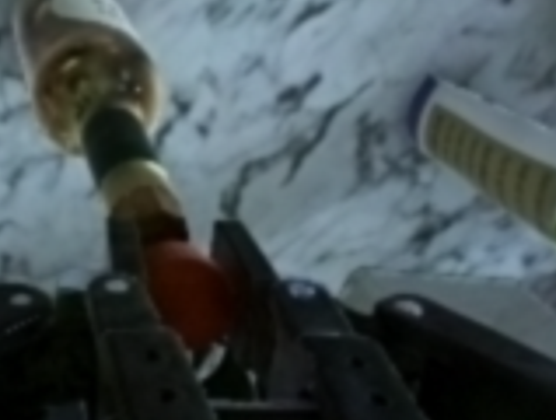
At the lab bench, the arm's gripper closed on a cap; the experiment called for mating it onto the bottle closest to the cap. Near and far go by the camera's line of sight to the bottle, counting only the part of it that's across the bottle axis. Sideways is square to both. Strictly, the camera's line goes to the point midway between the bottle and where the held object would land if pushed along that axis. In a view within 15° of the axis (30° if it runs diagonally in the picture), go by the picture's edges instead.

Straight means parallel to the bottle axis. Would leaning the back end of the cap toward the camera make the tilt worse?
Yes

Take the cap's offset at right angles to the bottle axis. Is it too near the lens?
No

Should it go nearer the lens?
Yes

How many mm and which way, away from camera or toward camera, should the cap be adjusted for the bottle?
6.0 mm toward the camera.
